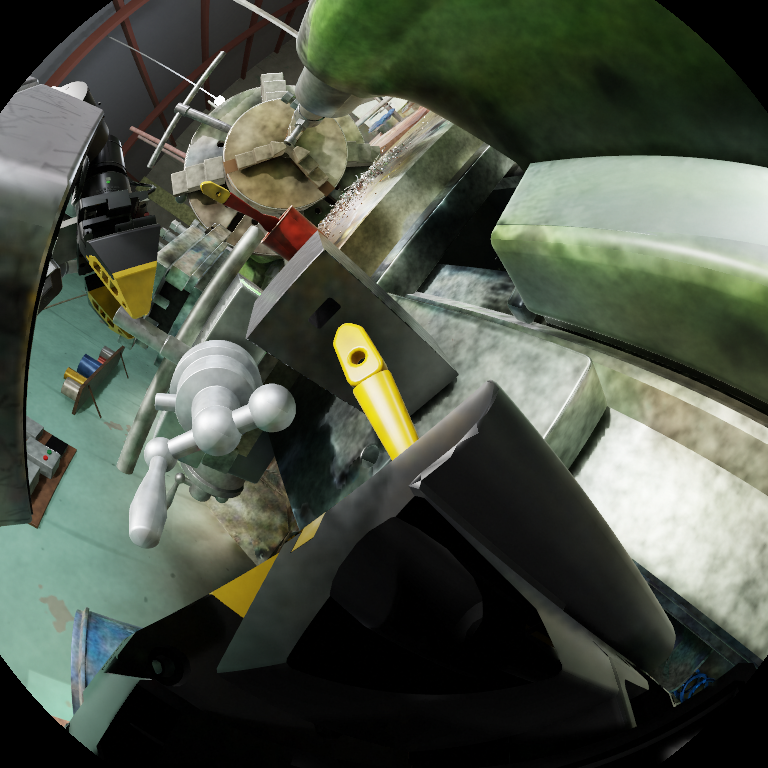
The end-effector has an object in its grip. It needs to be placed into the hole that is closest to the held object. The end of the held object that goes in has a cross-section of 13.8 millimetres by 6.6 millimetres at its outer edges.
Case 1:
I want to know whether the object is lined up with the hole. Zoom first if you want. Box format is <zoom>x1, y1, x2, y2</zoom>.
<zoom>250, 260, 450, 460</zoom>
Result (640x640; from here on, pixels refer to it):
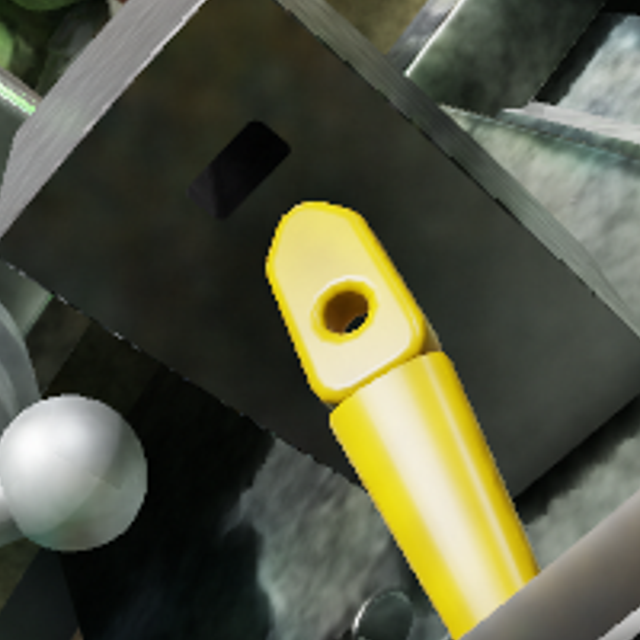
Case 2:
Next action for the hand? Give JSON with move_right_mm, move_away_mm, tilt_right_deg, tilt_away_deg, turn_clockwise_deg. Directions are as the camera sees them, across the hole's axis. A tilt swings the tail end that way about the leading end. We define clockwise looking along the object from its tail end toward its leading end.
{"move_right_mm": -6.5, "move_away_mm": 0.6, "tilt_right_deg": -8, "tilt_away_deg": -17, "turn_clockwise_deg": -16}
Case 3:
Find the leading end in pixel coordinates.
[303, 218]
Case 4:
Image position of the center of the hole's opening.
[238, 170]
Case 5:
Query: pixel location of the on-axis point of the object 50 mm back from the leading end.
[484, 581]
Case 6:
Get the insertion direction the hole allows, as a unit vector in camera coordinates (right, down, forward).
[-0.24, -0.60, 0.76]
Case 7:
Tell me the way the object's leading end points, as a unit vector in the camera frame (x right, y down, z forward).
[-0.40, -0.76, 0.51]
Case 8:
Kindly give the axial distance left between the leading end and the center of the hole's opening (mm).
18.5 mm
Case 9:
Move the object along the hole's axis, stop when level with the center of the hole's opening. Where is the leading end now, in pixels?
[284, 154]
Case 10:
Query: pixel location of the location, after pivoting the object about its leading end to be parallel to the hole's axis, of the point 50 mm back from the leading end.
[394, 512]
